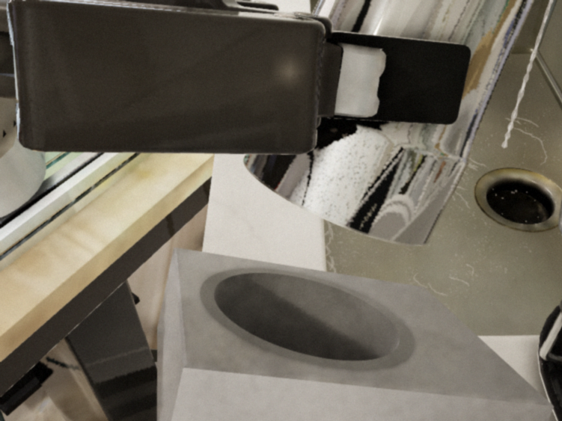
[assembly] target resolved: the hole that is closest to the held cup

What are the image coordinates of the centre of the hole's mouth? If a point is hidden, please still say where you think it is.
[307, 310]
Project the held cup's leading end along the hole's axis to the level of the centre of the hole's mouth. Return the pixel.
[302, 322]
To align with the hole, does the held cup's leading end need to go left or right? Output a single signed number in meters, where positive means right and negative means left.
0.0004
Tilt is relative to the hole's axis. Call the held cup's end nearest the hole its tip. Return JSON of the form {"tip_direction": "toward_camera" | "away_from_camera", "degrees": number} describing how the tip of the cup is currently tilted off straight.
{"tip_direction": "away_from_camera", "degrees": 3}
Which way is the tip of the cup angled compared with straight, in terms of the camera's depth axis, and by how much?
Away from the camera, 3°
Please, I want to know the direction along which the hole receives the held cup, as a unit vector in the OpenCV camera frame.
[-0.24, 0.94, 0.23]
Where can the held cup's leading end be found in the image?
[336, 196]
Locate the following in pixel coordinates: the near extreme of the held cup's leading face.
[328, 222]
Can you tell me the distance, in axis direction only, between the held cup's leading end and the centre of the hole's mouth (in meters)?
0.0474 m
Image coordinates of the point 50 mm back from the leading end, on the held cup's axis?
[400, 55]
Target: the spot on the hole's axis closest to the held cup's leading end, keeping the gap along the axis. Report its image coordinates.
[339, 191]
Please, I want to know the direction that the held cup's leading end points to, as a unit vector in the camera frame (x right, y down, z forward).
[-0.38, 0.88, 0.28]
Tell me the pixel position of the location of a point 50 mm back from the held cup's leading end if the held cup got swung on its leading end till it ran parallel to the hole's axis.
[377, 48]
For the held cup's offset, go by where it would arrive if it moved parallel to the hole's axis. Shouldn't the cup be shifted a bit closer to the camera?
No
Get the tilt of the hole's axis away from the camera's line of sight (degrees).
68°
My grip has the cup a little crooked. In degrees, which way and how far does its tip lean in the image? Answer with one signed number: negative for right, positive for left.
9°
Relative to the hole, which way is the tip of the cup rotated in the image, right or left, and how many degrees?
Left, 9 degrees
